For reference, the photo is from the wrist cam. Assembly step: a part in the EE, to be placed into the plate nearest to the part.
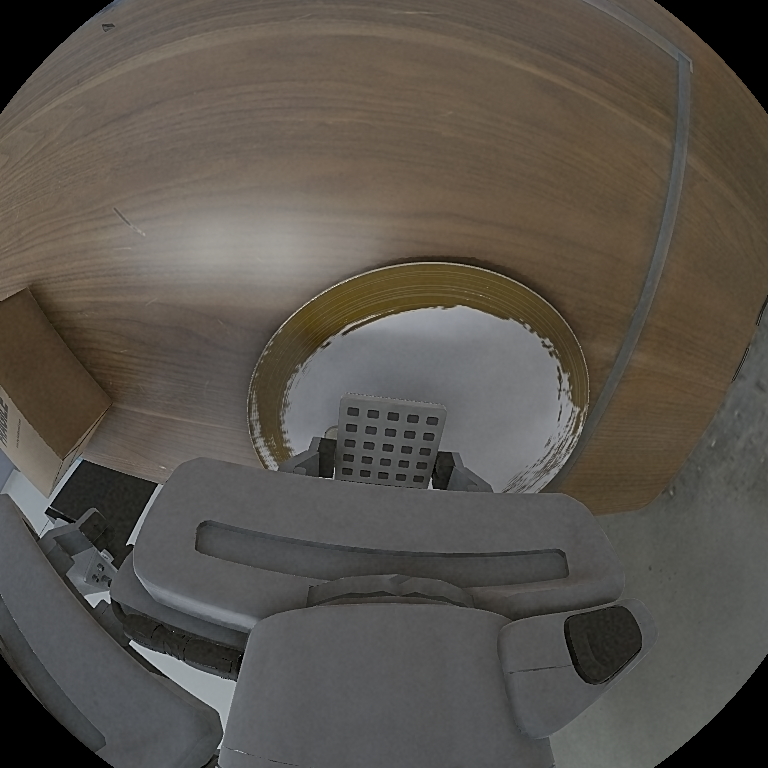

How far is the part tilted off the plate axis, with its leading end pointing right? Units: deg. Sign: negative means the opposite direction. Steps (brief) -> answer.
Leading end at [384, 457]
10 mm back along its center line: [384, 466]
If it were straight, that would be at [384, 469]
The difference has a component of 0.3 px right
At about 1.72 px/mm, that's 0.3 / 1.72 = 0.2 mm
Its tail end leans asin(0.2 / 10) = 1° that way, so its leading end points left
Answer: -1

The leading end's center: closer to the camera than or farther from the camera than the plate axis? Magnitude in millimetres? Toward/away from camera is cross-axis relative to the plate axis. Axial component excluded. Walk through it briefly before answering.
Leading end at [384, 457], plate at [425, 447]
Gap along the axis ≈ 32.2 mm
Pushed straight in, it lands at [384, 423]
Its miss has a component of 26.9 px closer to the camera
Scale that way ≈ 1.06 px/mm
Offset = 26.9 / 1.06 = 25.4 mm
Answer: closer, 25.4 mm

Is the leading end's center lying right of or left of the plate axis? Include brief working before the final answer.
Leading end at [384, 457], plate at [425, 447]
Gap along the axis ≈ 32.2 mm
Pushed straight in, it lands at [384, 423]
Its miss has a component of 38.6 px left
Scale that way ≈ 1.42 px/mm
Offset = 38.6 / 1.42 = 27.2 mm
Answer: left

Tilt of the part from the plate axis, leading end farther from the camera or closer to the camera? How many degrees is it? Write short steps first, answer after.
If it were straight, the part would be seen about 45° from end-on
It's seen about 35° from end-on
Its tail end leans 45 - 35 = 10° closer to the camera, so its leading end points farther from the camera
Answer: farther, 10°
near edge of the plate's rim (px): [415, 267]
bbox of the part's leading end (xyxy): [334, 391, 444, 507]
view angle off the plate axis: 44°
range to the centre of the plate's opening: 23.8 cm
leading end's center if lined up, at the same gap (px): [429, 480]
